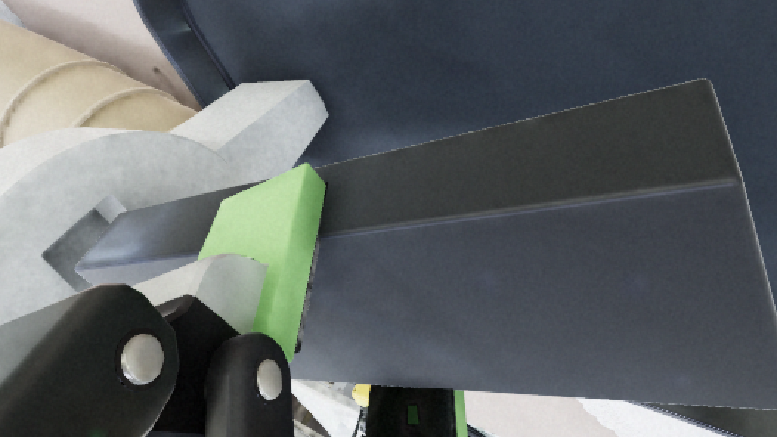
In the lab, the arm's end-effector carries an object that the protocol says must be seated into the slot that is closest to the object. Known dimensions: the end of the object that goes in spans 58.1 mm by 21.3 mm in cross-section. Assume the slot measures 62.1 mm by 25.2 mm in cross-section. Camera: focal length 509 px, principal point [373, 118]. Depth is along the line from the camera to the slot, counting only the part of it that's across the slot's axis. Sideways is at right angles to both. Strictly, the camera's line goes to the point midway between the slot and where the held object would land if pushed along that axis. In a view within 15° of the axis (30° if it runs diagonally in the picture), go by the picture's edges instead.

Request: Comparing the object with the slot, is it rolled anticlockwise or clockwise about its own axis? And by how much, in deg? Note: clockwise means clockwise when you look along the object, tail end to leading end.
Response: anticlockwise, 3 degrees
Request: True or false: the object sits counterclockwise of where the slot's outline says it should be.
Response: True.
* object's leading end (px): [166, 296]
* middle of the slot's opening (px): [141, 288]
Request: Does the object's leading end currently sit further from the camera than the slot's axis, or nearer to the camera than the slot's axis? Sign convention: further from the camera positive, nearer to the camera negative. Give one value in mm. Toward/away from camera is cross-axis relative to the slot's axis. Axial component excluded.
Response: +2.5
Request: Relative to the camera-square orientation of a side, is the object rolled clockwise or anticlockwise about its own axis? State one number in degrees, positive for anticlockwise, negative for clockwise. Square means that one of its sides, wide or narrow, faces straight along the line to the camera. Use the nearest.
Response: -36
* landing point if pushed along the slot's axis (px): [149, 288]
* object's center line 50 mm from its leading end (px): [282, 288]
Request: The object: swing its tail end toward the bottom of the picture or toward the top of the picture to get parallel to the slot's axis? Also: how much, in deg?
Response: down, 15 degrees
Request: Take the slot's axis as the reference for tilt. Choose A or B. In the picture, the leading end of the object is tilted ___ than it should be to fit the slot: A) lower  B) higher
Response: A
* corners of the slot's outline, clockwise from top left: [36, 257], [110, 192], [219, 312], [168, 376]
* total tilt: 15 degrees
